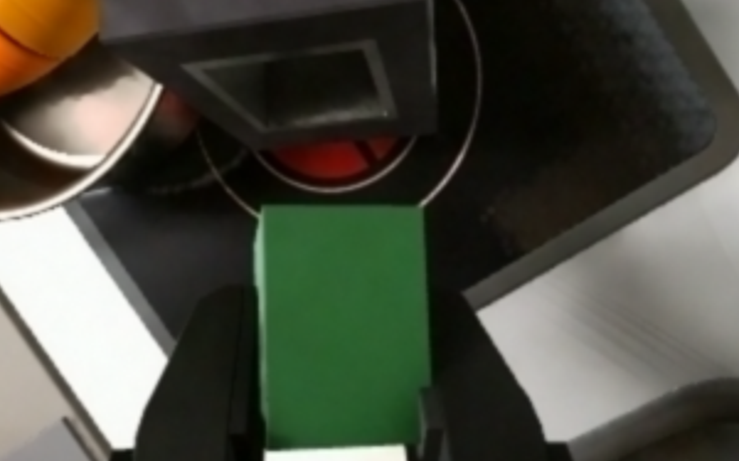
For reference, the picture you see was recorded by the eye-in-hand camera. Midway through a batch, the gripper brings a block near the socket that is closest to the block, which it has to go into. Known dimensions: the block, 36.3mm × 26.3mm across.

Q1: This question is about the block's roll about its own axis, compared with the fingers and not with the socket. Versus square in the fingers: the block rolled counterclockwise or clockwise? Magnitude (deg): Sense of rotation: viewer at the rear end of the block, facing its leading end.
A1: 8° clockwise
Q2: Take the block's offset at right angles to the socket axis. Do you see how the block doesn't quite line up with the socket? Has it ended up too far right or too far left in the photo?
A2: It's ended up too far right.
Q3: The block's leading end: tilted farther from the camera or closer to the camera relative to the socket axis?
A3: farther
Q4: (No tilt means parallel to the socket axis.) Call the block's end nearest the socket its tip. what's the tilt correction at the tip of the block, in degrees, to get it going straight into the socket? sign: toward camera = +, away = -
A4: +5°
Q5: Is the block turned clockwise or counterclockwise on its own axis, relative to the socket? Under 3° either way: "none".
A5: clockwise
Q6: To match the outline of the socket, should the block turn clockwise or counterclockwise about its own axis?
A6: counterclockwise
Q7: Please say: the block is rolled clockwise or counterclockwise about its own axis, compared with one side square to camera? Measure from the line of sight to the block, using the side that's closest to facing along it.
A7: clockwise
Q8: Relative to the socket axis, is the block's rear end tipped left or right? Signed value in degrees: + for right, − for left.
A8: -1
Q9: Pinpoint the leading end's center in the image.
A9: (326, 226)
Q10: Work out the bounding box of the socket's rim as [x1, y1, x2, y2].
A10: [200, 49, 386, 127]
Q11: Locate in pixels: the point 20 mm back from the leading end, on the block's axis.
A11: (329, 332)
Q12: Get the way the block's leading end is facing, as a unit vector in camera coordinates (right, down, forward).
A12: [-0.02, -0.99, 0.11]
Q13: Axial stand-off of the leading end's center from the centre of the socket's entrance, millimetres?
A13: 25 mm
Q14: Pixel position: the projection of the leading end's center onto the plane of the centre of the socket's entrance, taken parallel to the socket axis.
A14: (322, 93)
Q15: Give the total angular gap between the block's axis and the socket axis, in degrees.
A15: 5
